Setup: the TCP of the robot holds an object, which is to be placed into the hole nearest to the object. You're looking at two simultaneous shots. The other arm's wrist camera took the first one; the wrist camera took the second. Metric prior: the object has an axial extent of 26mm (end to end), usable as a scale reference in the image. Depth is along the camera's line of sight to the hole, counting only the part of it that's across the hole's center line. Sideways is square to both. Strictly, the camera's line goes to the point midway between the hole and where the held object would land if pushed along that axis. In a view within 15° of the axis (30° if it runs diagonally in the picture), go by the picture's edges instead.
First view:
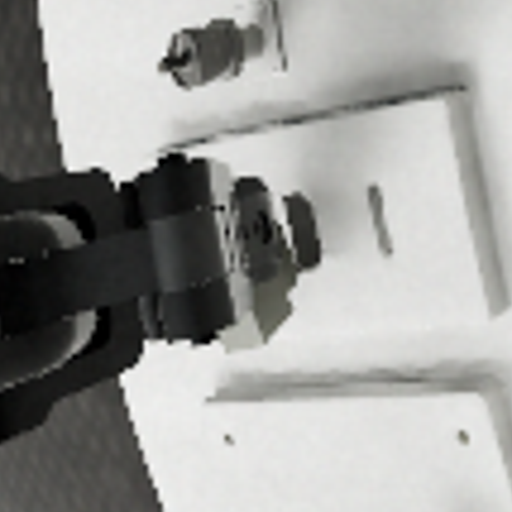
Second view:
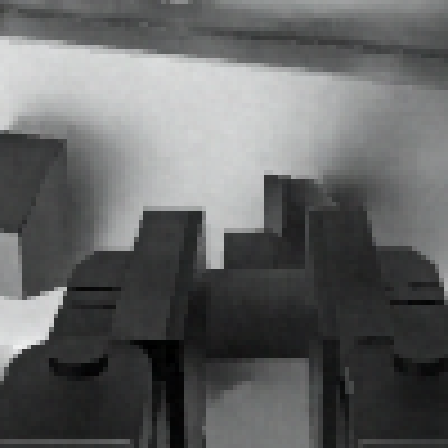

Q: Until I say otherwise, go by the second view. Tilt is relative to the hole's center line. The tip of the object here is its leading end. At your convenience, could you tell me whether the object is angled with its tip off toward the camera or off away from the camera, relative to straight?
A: Toward

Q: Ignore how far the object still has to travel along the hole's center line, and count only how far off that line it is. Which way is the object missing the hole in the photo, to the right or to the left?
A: It's missing it to the left.

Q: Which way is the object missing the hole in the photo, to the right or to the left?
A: It's missing it to the left.

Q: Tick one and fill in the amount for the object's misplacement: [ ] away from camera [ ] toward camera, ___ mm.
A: Away from camera, 4.3 mm

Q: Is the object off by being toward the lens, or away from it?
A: Away from the lens, 4.3 mm.

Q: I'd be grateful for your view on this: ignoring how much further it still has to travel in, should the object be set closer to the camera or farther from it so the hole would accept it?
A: closer

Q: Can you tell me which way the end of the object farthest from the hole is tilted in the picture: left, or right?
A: Right

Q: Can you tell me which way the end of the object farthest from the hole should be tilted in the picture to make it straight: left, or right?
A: Left
